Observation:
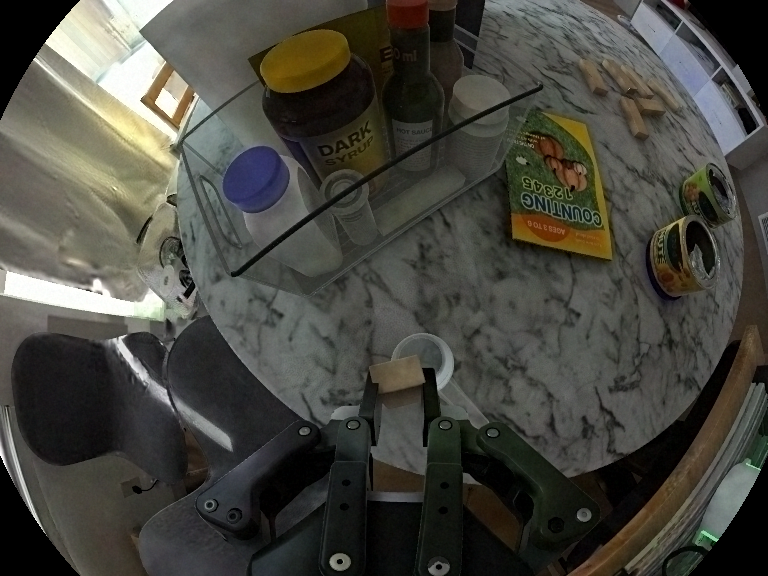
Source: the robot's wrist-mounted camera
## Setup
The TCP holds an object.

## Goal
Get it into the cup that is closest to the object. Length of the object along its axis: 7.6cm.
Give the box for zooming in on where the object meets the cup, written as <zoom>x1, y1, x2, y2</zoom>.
<zoom>230, 310, 470, 550</zoom>
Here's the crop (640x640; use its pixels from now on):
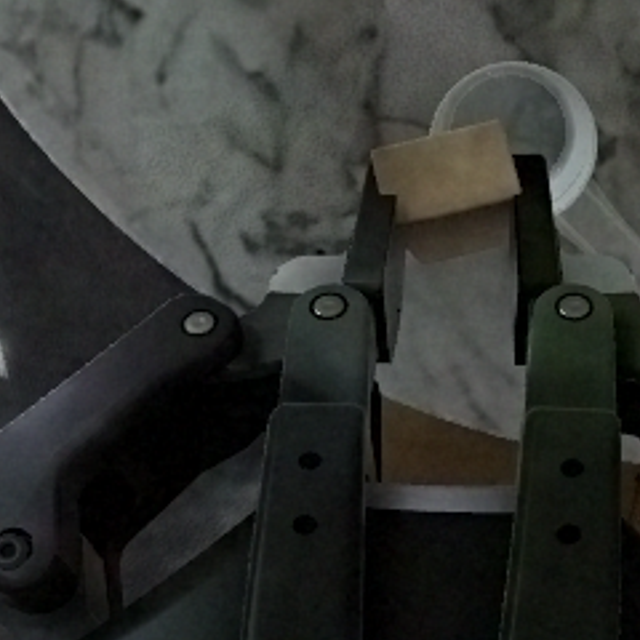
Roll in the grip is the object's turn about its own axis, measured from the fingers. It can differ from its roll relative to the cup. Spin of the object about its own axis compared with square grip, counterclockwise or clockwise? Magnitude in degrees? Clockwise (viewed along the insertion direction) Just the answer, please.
14° counterclockwise
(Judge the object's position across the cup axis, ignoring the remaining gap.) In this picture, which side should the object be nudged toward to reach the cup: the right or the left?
It should be nudged toward the right.
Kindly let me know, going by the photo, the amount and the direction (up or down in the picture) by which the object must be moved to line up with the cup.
Up, 22.5 mm
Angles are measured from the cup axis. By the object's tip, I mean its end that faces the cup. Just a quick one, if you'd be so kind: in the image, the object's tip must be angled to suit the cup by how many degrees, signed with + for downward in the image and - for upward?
-20°
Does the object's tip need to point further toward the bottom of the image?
No
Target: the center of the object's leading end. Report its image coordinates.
[459, 228]
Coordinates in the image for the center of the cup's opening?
[513, 145]
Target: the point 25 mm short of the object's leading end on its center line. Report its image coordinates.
[455, 215]
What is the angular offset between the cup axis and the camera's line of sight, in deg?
6
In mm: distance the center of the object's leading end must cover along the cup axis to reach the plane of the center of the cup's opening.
Unclear from nearly end-on: about 1 to 24 mm. A side view would help.
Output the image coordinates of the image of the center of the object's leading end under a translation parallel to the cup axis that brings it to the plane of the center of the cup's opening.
[459, 225]
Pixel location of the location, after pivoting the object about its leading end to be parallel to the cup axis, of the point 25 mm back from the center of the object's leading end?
[455, 249]
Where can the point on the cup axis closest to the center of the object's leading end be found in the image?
[514, 147]
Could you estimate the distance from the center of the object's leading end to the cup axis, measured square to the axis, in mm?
27.0
